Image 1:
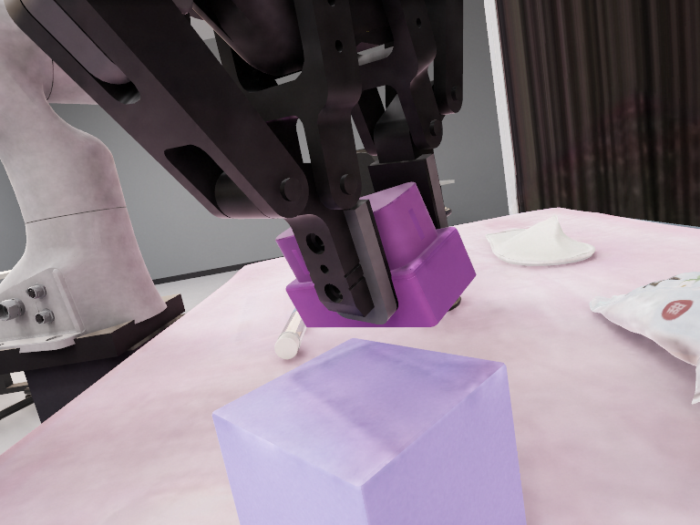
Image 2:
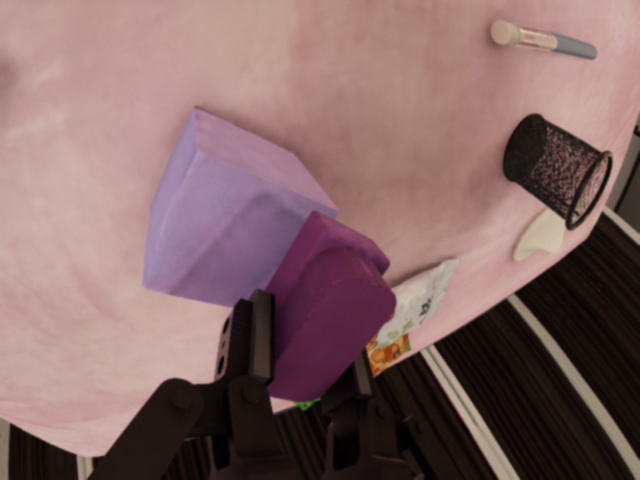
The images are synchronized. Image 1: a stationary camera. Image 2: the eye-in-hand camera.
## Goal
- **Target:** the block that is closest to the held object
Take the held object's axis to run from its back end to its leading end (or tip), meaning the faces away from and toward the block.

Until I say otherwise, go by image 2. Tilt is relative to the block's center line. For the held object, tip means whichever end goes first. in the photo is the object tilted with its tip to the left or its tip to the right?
right

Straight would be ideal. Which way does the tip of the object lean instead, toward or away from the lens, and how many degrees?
Away from the lens, 16°

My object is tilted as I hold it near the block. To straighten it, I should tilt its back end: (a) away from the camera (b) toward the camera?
a

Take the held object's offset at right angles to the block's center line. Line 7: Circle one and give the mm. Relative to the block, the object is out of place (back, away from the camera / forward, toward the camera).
Back, away from the camera, 14.1 mm

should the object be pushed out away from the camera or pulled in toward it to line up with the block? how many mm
pulled in toward the camera, 14.1 mm

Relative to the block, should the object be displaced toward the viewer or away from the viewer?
Toward the viewer

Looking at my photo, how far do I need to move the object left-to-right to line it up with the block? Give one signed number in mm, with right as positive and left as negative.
-21.1 mm

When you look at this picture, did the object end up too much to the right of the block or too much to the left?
right
